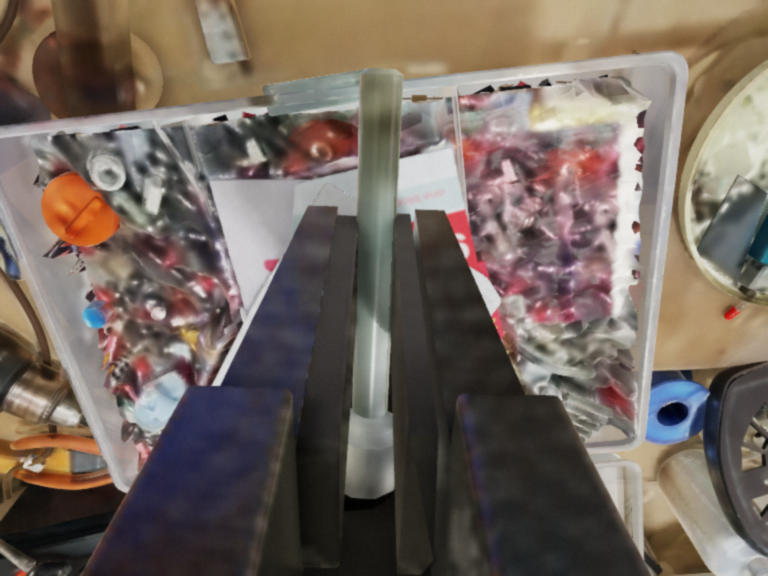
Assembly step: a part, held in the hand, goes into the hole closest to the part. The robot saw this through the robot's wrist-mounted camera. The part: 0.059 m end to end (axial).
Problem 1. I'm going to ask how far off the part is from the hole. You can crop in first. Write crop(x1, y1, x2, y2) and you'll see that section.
crop(170, 136, 610, 576)
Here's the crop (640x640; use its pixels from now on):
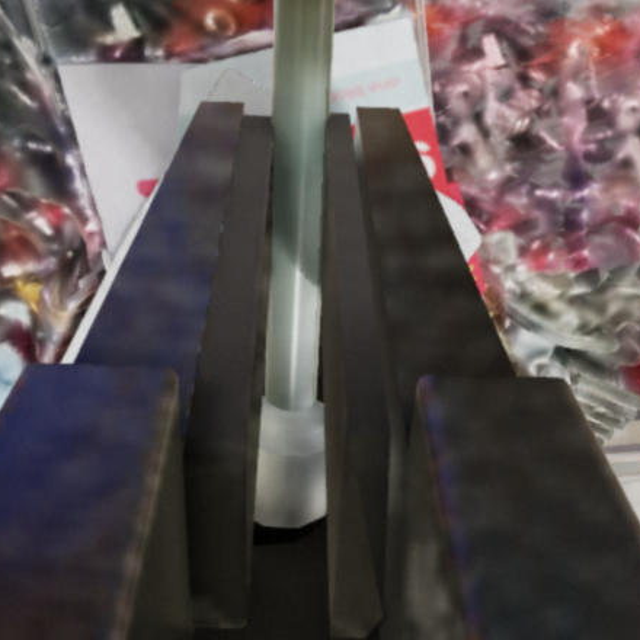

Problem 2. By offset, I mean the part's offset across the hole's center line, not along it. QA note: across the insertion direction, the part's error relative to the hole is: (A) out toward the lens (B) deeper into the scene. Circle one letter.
A

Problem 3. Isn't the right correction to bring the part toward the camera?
No

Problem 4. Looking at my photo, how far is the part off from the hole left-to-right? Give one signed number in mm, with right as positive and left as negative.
+0.7 mm

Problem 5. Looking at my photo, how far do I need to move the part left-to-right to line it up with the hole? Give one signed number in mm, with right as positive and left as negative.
-0.7 mm

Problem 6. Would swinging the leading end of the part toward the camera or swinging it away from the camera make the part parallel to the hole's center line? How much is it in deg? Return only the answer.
away, 4°

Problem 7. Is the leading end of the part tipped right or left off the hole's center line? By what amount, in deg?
left, 9°

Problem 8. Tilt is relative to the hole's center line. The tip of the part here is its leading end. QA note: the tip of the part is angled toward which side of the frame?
Left

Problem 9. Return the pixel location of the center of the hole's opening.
(274, 499)

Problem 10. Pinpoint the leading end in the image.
(281, 504)

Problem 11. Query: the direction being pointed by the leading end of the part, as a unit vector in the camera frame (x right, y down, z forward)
[-0.07, 0.94, 0.34]

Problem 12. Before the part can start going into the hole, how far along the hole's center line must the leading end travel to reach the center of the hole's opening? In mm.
6.0 mm

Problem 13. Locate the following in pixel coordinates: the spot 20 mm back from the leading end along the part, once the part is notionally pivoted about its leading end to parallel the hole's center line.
(260, 345)

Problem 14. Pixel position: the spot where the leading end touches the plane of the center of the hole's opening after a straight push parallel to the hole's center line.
(287, 545)

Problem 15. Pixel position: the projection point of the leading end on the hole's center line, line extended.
(269, 459)
